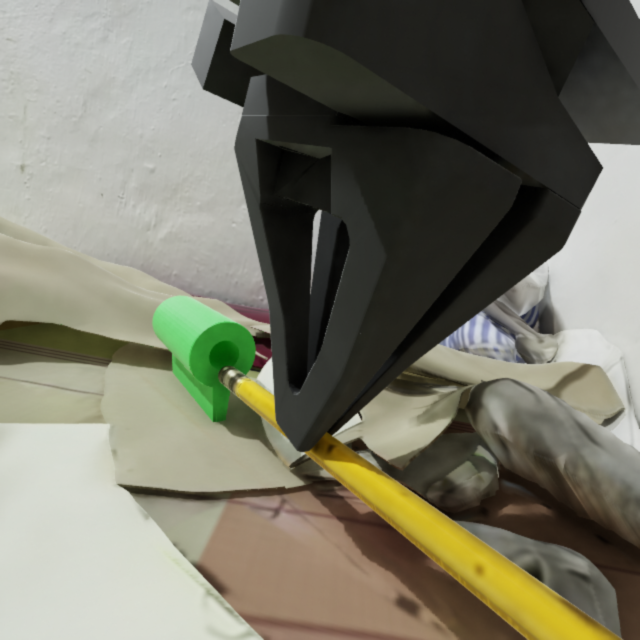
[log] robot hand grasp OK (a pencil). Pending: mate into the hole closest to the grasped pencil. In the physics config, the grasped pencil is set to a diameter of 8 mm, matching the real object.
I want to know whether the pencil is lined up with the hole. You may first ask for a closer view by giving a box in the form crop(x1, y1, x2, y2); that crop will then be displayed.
crop(190, 310, 290, 410)
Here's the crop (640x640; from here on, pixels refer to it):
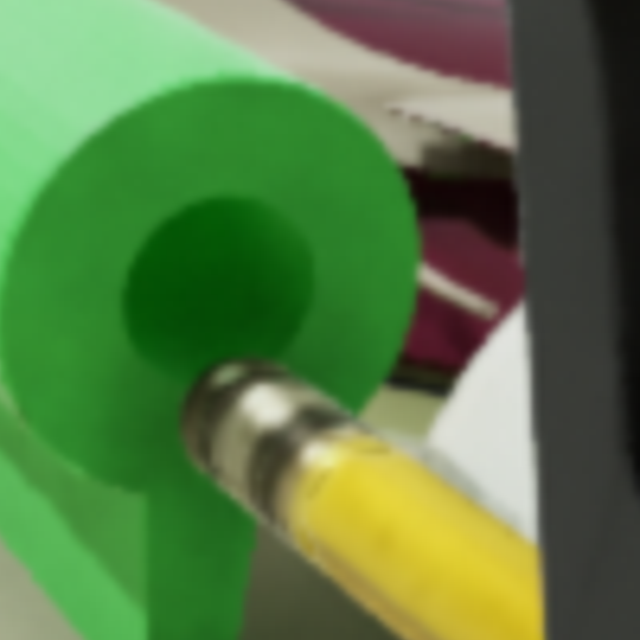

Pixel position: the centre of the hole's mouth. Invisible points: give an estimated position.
[221, 291]

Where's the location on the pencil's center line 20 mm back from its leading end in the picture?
[373, 517]

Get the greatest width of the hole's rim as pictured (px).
205 px

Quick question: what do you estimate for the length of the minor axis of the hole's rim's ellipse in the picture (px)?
177 px

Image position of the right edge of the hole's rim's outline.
[314, 272]

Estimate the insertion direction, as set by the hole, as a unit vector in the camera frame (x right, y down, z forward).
[-0.57, -0.21, 0.79]

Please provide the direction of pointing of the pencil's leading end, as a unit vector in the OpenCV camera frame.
[-0.59, -0.18, 0.79]

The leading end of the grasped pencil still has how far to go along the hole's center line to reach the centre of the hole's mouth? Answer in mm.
2.7 mm

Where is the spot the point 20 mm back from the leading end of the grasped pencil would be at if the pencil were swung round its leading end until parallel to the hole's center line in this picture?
[368, 528]

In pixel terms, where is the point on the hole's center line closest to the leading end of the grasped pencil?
[237, 304]

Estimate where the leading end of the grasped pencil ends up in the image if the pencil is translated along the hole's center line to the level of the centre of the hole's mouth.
[217, 397]

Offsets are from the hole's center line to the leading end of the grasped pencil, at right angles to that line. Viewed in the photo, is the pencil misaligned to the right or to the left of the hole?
Left

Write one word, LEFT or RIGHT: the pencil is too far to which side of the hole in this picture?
LEFT

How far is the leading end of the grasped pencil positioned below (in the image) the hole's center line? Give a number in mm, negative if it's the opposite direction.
7.0

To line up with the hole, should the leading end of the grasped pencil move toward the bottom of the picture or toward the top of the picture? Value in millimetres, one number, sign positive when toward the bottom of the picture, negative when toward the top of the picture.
-7.0

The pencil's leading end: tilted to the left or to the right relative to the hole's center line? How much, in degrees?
left, 0.9 degrees
